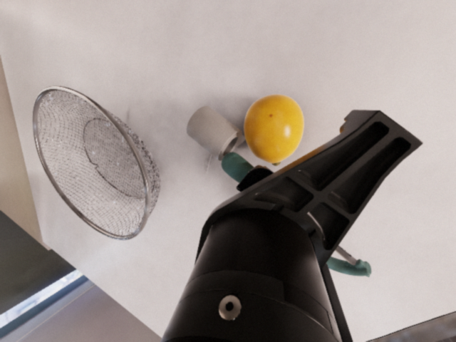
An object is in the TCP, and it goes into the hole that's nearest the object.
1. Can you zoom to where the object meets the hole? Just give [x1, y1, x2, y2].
[180, 100, 280, 200]
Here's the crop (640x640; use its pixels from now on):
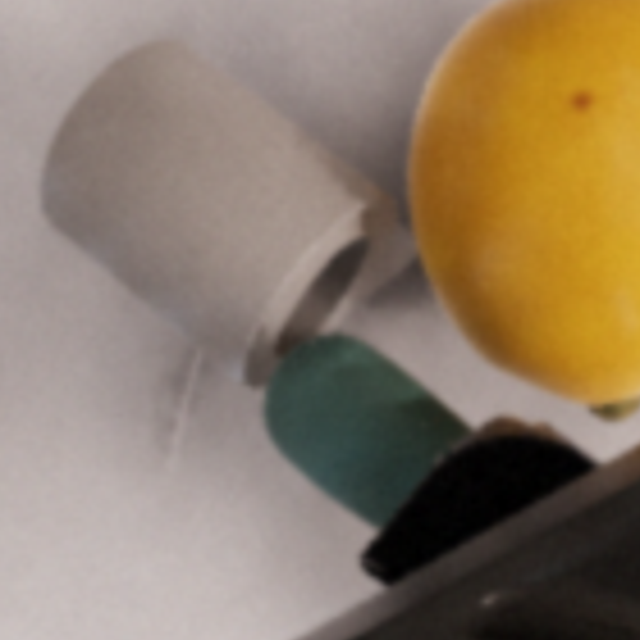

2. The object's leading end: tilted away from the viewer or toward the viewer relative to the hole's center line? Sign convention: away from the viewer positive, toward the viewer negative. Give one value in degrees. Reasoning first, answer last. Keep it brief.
If it were straight, the object would be seen about 74° from end-on
It's seen about 73° from end-on
Its tail end leans 74 - 73 = 1° toward the viewer, so its leading end points away from the viewer
Answer: +1

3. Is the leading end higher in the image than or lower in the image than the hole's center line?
Lower

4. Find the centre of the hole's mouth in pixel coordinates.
[322, 298]

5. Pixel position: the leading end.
[282, 364]

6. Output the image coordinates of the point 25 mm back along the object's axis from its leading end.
[394, 456]

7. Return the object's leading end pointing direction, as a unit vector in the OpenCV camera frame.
[-0.74, -0.63, 0.23]

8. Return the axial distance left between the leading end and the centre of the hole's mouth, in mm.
2.8 mm

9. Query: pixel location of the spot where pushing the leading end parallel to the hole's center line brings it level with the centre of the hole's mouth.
[270, 354]
